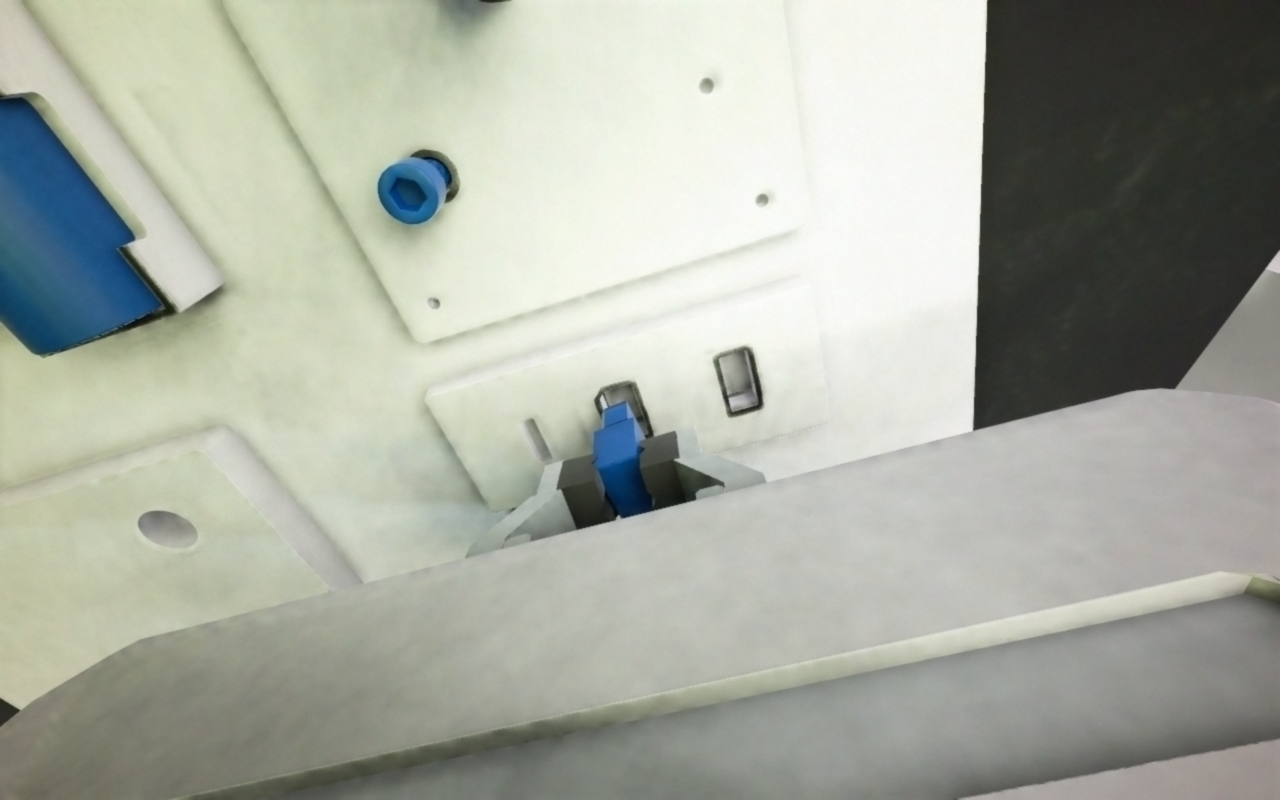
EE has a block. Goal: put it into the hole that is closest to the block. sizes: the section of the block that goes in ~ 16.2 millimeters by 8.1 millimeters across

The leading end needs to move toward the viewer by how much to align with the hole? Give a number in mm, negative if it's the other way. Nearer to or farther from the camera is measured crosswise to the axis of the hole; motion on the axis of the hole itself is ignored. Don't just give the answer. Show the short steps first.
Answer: Leading end at (624, 427), hole at (623, 414)
Gap along the axis ≈ 13.5 mm
Pushed straight in, it lands at (622, 401)
Its miss has a component of 13.1 px toward the viewer
Scale that way ≈ 2.73 px/mm
Offset = 13.1 / 2.73 = 4.8 mm
So: -4.8
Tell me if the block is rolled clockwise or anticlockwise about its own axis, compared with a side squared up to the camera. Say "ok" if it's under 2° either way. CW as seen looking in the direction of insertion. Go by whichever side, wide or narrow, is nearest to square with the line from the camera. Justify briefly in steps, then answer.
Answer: Across its leading end, its midline runs from (611, 432) to (637, 422)
Square to the camera, that would run from (610, 428) to (638, 426)
So it's rolled about 21° anticlockwise
So: anticlockwise
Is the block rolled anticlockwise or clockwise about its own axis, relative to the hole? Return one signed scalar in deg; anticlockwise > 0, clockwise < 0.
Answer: 6
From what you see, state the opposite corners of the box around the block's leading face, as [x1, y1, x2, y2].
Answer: [599, 400, 648, 452]
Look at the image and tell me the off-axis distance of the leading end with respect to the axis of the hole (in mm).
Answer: 4.8 mm
